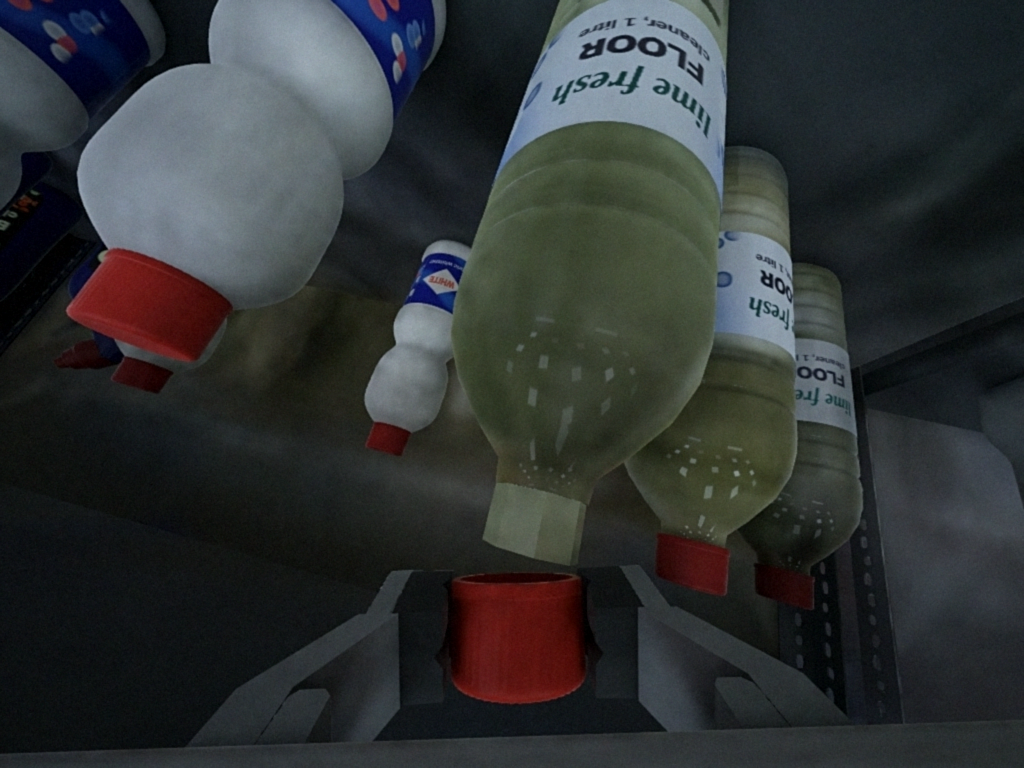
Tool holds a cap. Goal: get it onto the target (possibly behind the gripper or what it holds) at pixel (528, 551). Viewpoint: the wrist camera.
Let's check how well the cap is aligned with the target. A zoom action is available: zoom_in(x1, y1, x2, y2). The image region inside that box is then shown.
zoom_in(390, 490, 600, 700)
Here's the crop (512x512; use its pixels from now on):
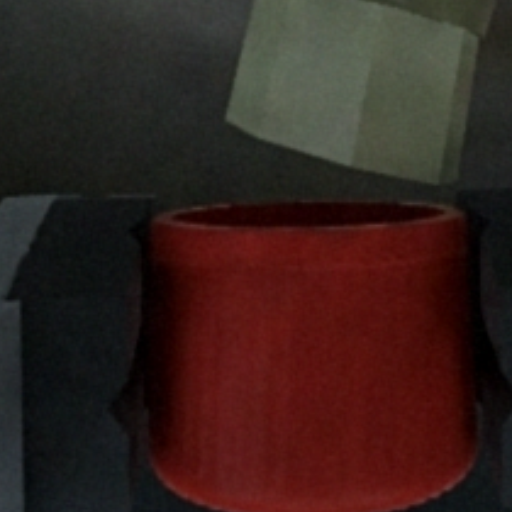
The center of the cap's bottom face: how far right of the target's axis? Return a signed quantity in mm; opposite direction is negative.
-1.7
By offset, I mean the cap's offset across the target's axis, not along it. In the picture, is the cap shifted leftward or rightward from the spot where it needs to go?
It's shifted leftward.
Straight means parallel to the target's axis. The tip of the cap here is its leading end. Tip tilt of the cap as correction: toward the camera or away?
As correction, the tip should be tilted 4° toward the camera.
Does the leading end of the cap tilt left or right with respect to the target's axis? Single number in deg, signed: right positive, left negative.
-15
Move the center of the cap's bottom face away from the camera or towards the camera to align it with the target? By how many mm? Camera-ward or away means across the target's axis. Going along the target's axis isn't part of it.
Can't tell exactly from this view: probably between 3.0 mm towards and 9.0 mm away. A closer look or another angle would help.
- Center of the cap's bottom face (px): [308, 212]
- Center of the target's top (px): [338, 149]
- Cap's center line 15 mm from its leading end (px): [312, 402]
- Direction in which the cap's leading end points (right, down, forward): [-0.02, -0.91, 0.42]
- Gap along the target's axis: 5.6 mm
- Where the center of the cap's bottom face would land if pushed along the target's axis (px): [320, 151]
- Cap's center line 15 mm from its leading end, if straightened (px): [270, 392]
